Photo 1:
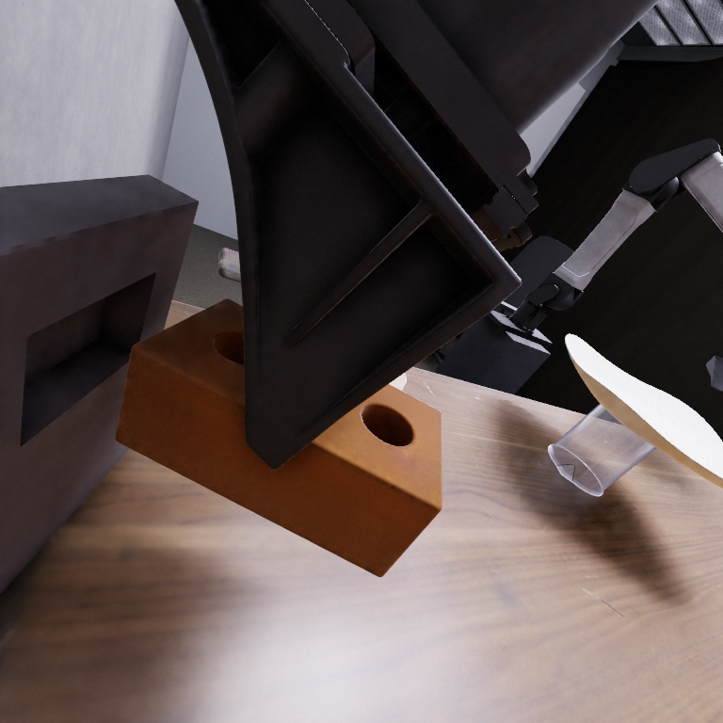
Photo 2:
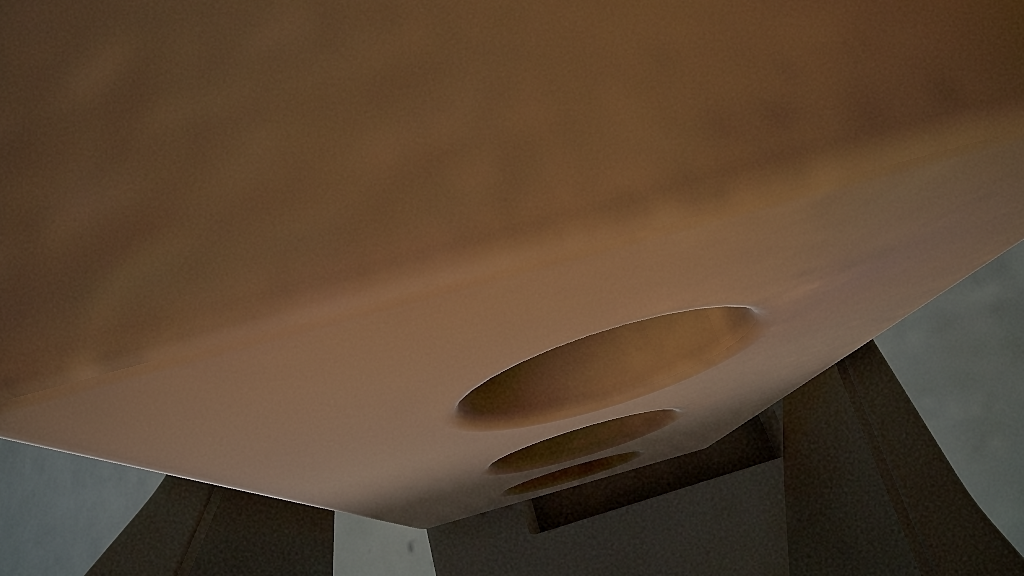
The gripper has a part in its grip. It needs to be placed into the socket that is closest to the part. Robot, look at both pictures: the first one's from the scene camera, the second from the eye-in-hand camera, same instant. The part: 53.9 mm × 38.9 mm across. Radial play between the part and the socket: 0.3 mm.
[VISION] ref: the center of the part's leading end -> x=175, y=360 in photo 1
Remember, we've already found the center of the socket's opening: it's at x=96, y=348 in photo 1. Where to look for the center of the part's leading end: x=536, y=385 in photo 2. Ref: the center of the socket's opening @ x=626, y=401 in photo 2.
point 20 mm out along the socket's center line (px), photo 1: x=157, y=375
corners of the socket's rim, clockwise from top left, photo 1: x=27, y=336, x=156, y=271, x=136, y=355, x=19, y=447
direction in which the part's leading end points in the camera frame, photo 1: [-0.88, -0.47, -0.02]
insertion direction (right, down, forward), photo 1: [-0.88, -0.44, -0.17]
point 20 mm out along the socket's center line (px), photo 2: x=622, y=378
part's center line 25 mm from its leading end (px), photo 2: x=535, y=346
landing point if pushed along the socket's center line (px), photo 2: x=550, y=406
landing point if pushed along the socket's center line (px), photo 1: x=124, y=337
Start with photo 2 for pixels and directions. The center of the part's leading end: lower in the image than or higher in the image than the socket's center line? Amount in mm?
0.3 mm lower
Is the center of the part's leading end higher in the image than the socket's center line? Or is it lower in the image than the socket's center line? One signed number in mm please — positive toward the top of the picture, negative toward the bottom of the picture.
-0.3
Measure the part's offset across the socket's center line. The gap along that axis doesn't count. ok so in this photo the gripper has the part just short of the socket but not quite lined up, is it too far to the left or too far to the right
too far to the left
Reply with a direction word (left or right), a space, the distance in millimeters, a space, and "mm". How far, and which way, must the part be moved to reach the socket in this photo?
right 16.1 mm
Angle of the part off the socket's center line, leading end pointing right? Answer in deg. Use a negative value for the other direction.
-8.8
